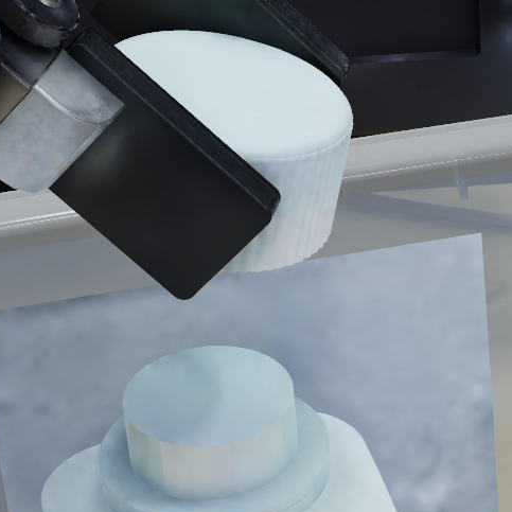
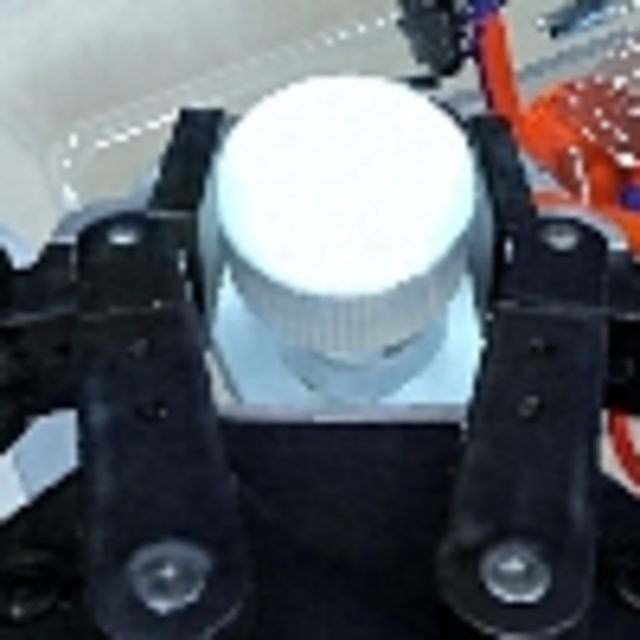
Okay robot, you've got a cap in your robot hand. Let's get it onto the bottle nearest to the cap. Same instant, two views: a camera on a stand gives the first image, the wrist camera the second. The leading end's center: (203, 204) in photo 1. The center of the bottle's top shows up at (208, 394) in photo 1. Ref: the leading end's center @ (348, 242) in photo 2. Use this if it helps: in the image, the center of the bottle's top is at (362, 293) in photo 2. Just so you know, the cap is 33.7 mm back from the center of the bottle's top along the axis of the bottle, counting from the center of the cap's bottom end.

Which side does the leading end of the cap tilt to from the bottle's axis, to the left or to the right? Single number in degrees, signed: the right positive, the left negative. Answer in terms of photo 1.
-14.6
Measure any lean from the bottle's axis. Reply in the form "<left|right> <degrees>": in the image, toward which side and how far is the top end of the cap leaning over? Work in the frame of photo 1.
right 14.6
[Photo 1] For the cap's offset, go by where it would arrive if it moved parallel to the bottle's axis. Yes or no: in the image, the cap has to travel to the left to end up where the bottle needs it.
Yes
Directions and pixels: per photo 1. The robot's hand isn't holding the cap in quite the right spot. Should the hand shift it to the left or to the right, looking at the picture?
It should shift it to the left.
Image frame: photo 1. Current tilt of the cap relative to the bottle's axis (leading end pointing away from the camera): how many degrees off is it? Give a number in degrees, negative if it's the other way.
-0.2
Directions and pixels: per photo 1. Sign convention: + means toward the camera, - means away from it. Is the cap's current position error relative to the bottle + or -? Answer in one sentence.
The error is -.
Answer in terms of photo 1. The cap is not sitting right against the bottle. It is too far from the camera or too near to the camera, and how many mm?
Too far from the camera, by 3.9 mm.
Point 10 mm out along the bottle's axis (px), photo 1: (202, 344)
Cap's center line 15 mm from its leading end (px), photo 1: (219, 119)
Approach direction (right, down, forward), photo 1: [0.03, 0.81, 0.59]
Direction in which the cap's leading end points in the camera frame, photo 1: [-0.22, 0.81, 0.55]
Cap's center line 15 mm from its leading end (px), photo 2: (345, 195)
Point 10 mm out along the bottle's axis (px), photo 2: (365, 281)
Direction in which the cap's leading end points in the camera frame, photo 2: [-0.03, 0.52, 0.86]
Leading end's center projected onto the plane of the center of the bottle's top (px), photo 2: (339, 287)
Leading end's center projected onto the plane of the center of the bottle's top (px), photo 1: (222, 379)
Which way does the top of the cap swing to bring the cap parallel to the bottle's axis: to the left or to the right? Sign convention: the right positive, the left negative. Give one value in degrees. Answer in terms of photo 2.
4.9
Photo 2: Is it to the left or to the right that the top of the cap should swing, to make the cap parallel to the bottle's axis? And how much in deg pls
4.9° right
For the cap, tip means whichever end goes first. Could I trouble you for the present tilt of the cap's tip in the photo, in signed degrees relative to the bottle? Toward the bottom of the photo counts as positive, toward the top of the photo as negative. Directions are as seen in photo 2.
+13.7°
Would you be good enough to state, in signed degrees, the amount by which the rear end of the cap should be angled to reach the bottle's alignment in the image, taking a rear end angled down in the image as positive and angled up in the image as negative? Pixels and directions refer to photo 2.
+13.7°
